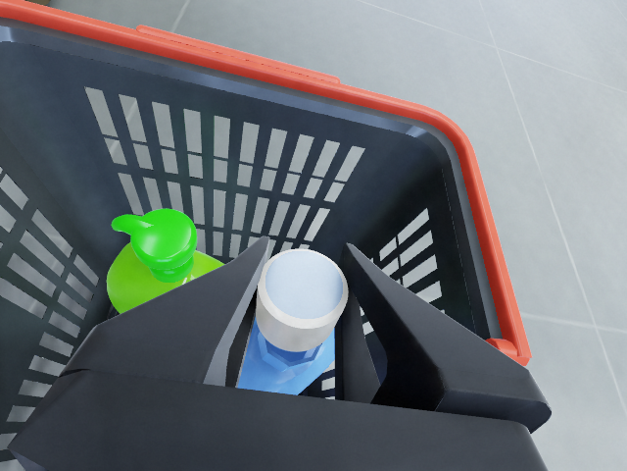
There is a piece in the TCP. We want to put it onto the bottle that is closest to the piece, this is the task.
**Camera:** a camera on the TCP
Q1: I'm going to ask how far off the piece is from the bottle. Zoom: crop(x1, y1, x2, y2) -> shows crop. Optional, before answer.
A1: crop(220, 240, 380, 400)
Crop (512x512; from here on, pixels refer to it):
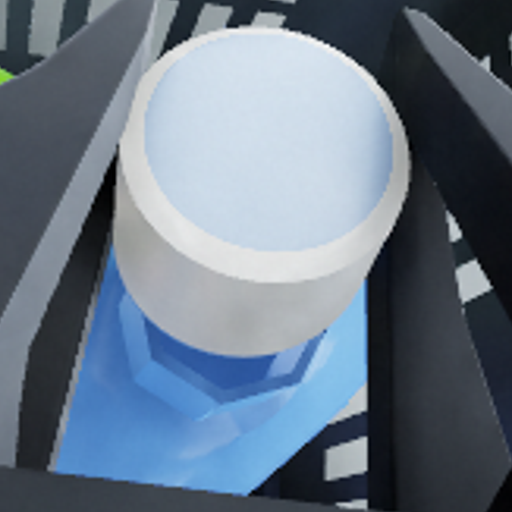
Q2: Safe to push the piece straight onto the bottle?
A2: No. Swing the piece's back end 4.3° right and 11.7° down in the image, pivoting on its leading end. Shift the piece 0.0060 m down in the image. Then slide it straight on.
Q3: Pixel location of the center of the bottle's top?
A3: (237, 294)
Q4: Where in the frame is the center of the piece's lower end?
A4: (241, 232)
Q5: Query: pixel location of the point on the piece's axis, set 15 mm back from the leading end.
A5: (260, 167)
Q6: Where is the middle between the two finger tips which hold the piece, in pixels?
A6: (269, 40)
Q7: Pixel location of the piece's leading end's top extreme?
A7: (241, 123)
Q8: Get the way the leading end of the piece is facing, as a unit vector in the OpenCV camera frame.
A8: [-0.18, 0.64, 0.75]
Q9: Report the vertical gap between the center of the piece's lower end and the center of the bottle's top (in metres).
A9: 0.0052
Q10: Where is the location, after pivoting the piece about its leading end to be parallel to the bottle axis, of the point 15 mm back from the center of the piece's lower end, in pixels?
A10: (271, 195)
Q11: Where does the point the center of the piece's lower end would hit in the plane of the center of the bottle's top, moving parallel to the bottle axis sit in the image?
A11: (232, 243)
